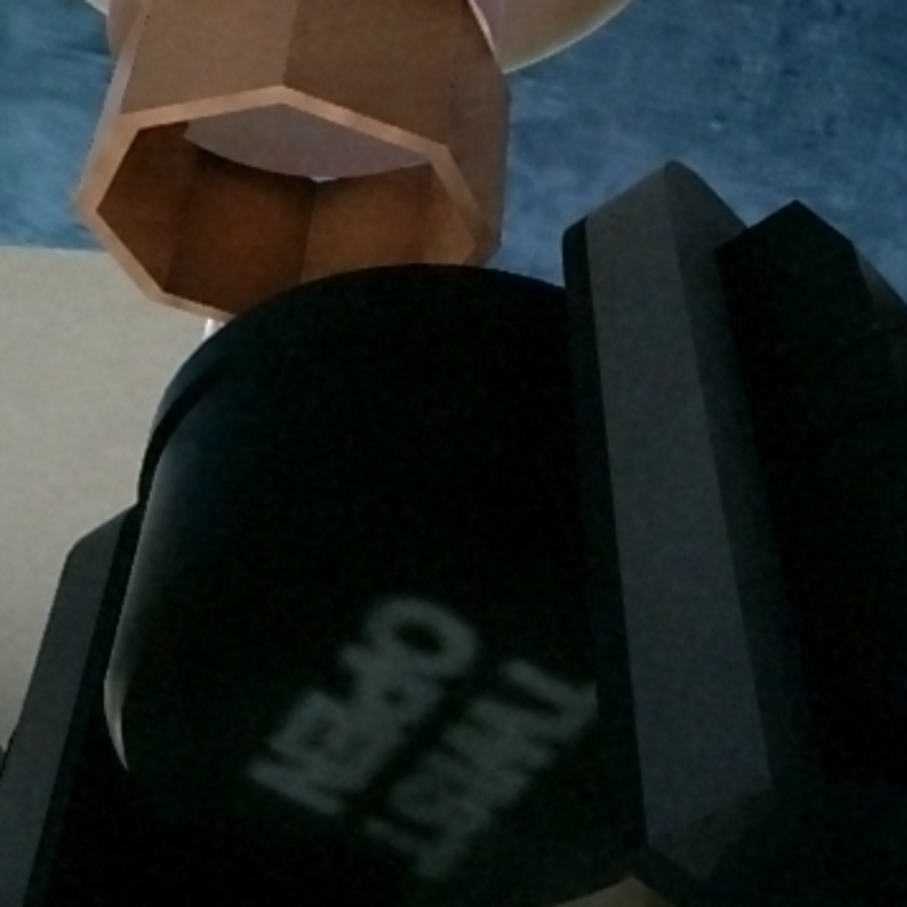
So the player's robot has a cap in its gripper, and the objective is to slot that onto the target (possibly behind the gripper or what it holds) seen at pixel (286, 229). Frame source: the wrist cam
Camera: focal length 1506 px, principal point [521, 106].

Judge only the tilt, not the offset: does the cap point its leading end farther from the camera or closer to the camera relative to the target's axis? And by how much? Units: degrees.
16° farther
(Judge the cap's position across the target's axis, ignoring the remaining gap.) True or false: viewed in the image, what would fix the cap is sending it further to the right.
False
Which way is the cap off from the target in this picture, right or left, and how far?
Right, 11 mm
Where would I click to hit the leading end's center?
[436, 488]
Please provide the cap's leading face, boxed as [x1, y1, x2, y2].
[148, 262, 723, 671]
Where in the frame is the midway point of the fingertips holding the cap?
[464, 520]
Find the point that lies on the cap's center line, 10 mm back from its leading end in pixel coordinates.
[427, 633]
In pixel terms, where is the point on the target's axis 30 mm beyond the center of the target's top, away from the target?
[199, 701]
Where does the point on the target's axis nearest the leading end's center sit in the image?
[242, 469]
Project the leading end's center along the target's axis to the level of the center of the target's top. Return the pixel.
[458, 248]
